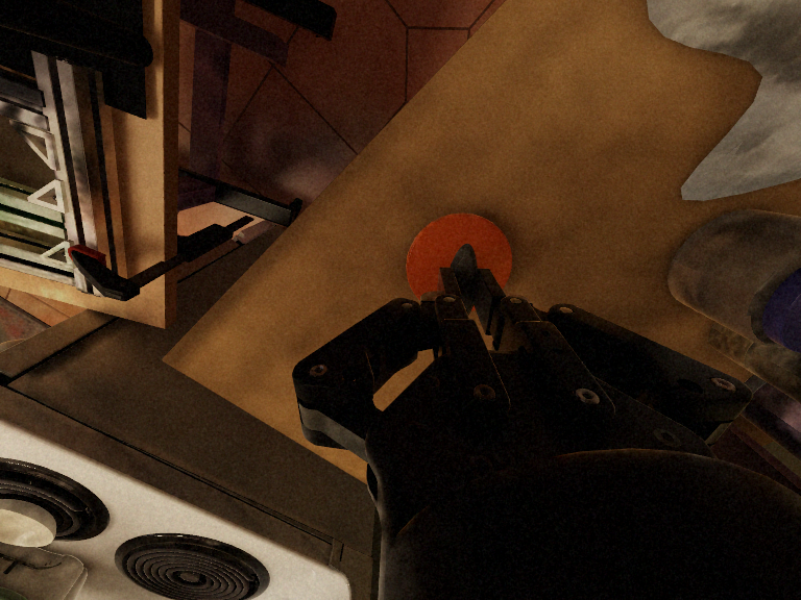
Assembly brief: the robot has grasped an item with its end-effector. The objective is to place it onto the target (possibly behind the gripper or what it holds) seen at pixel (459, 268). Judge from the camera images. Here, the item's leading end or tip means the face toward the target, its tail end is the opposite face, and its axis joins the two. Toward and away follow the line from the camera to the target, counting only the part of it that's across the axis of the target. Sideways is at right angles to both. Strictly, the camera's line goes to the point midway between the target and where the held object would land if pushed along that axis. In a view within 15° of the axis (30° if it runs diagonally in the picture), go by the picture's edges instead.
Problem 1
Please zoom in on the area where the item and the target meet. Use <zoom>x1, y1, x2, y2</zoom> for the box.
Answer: <zoom>310, 130, 570, 390</zoom>
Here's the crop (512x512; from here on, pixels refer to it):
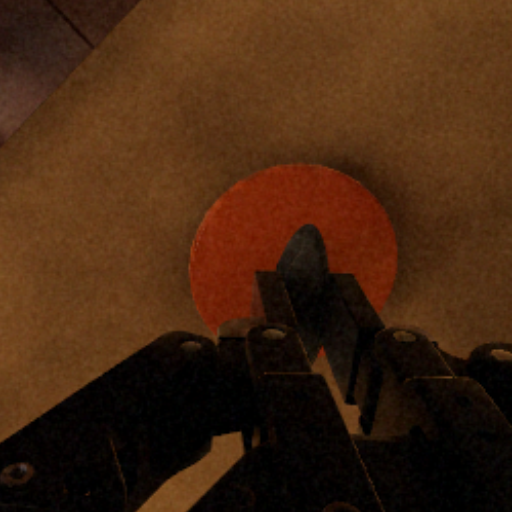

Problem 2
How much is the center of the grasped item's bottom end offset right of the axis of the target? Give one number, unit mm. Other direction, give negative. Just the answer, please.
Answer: -3

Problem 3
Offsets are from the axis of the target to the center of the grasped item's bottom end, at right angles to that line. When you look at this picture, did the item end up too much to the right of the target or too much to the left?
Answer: left

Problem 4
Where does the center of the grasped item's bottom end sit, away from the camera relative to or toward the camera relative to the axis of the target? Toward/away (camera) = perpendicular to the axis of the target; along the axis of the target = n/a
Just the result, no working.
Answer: toward

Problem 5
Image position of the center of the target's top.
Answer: (293, 273)

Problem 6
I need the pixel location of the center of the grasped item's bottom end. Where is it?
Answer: (297, 307)

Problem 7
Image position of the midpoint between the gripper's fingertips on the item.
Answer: (298, 301)

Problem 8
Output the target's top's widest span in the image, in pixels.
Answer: 213

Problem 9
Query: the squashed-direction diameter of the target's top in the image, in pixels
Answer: 190

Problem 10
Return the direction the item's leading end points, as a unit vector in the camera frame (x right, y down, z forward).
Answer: [0.02, -0.43, 0.90]

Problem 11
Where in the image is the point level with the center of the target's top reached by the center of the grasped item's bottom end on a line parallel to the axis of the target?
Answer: (274, 254)

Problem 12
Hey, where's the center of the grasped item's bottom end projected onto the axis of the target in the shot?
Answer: (320, 330)
